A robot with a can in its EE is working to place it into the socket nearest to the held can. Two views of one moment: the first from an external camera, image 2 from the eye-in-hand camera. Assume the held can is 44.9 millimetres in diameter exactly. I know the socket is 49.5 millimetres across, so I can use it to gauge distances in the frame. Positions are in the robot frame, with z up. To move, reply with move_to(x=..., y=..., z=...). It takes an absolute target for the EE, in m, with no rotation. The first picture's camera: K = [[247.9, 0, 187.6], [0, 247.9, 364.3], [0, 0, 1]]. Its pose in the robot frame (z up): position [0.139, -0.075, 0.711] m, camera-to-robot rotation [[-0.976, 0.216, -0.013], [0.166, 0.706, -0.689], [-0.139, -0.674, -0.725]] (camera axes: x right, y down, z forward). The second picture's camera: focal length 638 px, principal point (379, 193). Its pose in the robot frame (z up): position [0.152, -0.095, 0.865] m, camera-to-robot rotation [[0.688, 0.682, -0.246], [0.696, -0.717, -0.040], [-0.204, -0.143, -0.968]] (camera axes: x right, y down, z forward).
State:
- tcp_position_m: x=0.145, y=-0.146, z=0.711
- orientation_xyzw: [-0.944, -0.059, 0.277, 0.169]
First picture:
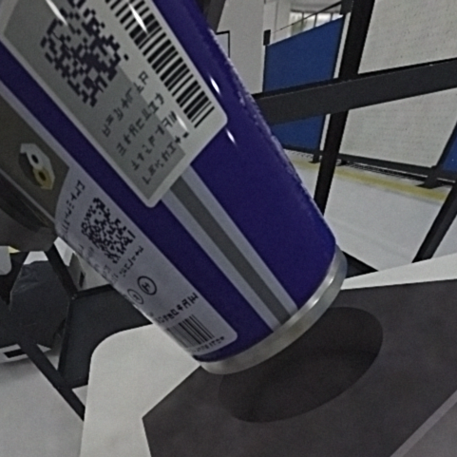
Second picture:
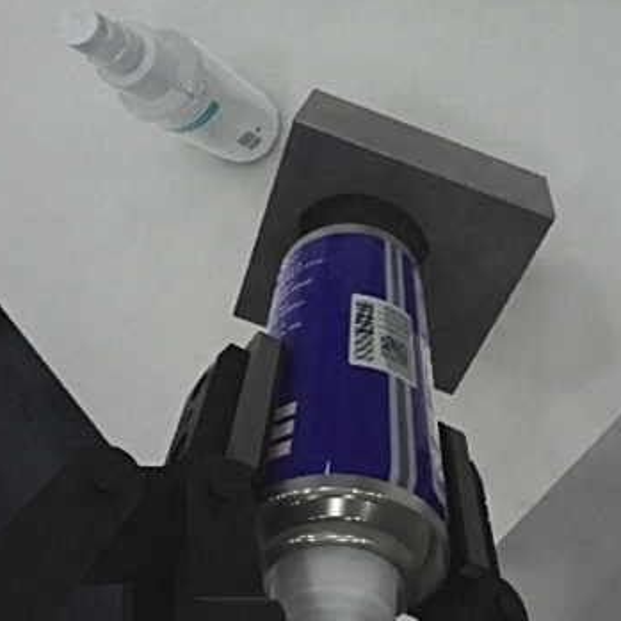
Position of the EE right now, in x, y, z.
x=0.145, y=-0.146, z=0.711
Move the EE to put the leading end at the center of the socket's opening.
move_to(x=0.138, y=-0.141, z=0.695)
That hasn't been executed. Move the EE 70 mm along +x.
move_to(x=0.215, y=-0.146, z=0.711)
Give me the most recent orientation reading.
[-0.944, -0.059, 0.277, 0.169]
